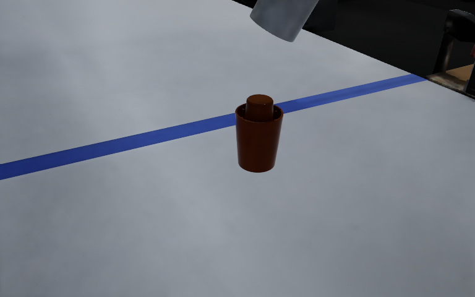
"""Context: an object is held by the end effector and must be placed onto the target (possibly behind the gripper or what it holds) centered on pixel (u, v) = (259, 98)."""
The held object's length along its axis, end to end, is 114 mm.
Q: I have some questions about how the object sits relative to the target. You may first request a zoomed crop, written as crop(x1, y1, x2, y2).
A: crop(170, 0, 330, 160)
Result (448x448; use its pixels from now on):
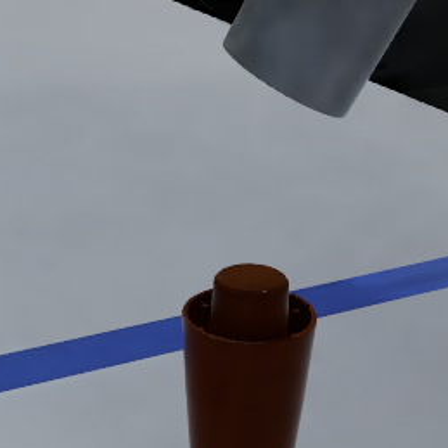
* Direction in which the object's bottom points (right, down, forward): [-0.48, 0.77, 0.43]
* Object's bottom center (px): [283, 80]
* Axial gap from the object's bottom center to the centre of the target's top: 25.2 mm
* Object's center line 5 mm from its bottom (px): [304, 43]
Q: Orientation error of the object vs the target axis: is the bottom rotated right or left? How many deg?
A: Left, 27°
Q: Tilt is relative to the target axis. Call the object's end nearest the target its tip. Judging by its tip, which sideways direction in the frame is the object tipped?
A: Left
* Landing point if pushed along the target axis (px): [271, 270]
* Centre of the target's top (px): [251, 276]
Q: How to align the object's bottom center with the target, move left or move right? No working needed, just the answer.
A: Left
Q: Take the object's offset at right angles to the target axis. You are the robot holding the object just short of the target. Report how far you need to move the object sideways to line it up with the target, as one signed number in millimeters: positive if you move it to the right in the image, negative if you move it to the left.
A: -2.6 mm
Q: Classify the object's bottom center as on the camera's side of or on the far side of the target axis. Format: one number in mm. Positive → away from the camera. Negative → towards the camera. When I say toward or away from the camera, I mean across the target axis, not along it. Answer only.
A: +2.3
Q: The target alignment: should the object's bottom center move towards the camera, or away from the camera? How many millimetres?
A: Towards, 2.3 mm
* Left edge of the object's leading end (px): [221, 44]
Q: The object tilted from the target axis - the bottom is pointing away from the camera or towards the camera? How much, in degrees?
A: Towards, 4°
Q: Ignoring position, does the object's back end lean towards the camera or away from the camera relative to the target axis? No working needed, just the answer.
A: Away
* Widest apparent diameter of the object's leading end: 143 px
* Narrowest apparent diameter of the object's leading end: 25 px
